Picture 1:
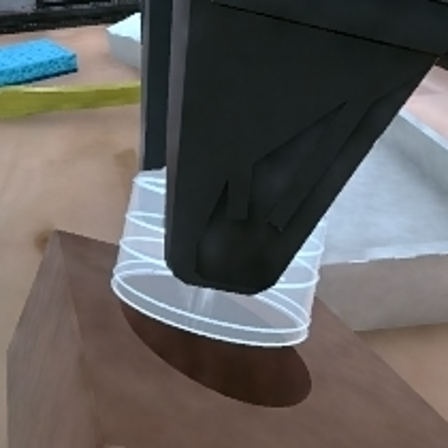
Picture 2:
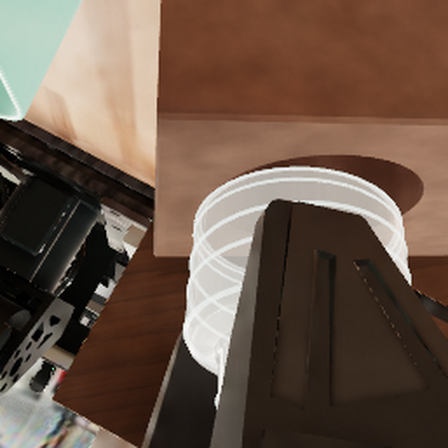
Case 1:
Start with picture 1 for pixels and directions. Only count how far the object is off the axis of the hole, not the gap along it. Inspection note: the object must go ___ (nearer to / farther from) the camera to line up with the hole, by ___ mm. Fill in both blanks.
Farther from, 2 mm

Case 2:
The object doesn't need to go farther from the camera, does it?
Yes, it does.

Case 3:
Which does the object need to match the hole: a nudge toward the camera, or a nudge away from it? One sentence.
It needs a nudge away from the camera.

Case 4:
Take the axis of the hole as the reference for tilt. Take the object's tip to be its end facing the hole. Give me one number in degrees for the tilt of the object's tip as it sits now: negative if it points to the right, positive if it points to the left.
-12°

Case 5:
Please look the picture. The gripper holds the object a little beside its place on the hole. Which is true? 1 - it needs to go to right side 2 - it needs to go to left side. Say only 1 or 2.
1

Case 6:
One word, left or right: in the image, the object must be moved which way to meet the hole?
right

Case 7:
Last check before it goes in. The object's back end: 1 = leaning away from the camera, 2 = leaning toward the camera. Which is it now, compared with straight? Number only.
1
